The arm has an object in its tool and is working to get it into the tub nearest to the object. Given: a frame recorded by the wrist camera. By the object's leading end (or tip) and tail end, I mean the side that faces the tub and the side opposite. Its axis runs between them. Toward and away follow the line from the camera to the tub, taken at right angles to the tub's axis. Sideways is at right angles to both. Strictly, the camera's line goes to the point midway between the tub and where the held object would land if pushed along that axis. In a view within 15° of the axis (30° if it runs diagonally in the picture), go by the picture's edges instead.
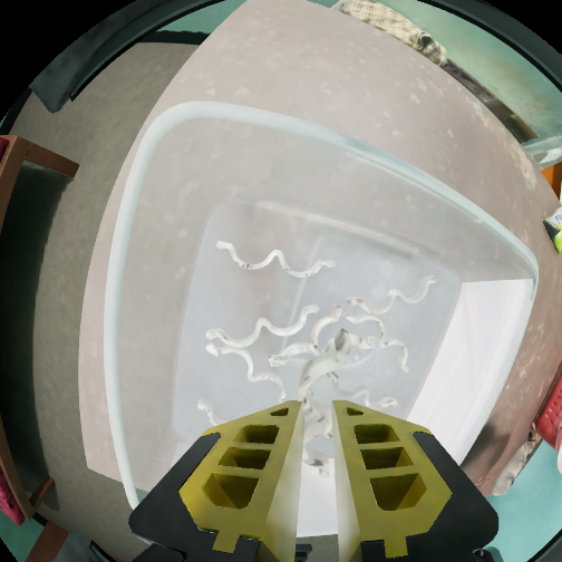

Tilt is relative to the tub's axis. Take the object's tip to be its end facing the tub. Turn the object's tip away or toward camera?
away
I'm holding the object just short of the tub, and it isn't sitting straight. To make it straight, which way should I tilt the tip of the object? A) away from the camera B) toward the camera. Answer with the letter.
A
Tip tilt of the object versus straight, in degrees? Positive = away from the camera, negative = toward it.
-3°
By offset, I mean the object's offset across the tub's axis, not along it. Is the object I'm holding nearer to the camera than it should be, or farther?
It's nearer than it should be.
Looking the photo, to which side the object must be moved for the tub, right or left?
Right
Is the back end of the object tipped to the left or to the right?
left
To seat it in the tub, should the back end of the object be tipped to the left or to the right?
right
